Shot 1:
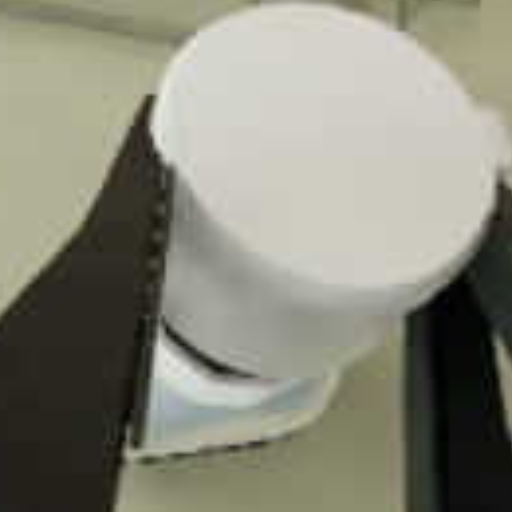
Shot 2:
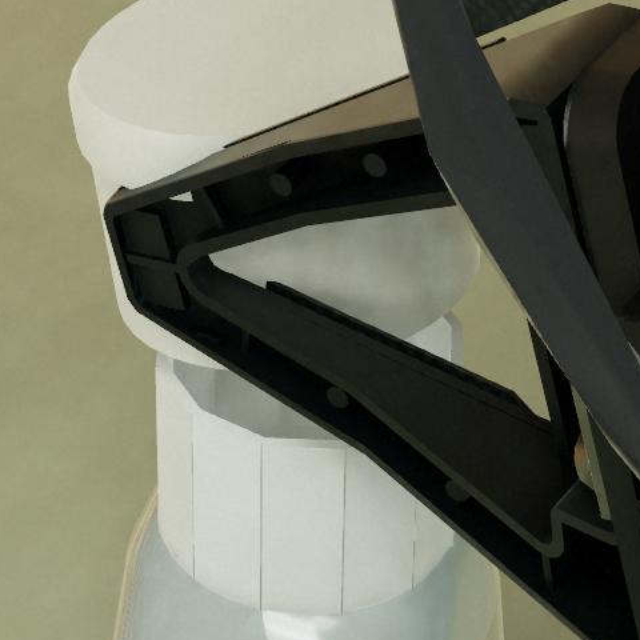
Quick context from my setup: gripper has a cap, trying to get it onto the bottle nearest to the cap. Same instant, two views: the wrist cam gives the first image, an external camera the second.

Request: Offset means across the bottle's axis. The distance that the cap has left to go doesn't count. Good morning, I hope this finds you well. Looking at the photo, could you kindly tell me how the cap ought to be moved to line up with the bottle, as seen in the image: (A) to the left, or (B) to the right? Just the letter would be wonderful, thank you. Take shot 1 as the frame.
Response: A
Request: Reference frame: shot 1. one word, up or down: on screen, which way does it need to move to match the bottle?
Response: down
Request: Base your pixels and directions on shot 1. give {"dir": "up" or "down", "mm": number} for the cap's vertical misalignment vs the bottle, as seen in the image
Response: {"dir": "up", "mm": 2.3}
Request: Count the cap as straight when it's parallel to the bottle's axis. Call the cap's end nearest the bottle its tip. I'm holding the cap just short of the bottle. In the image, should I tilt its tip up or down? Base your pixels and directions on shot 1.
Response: Up
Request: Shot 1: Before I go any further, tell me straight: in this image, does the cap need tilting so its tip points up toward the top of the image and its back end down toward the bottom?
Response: Yes
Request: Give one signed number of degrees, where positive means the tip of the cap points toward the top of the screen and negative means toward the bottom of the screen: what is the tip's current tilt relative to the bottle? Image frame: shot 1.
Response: -11
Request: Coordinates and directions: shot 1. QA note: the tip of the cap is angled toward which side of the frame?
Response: Left
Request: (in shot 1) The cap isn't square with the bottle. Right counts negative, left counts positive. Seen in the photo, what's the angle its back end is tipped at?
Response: -4°
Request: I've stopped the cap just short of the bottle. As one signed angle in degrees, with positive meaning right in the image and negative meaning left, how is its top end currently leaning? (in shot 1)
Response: 4°
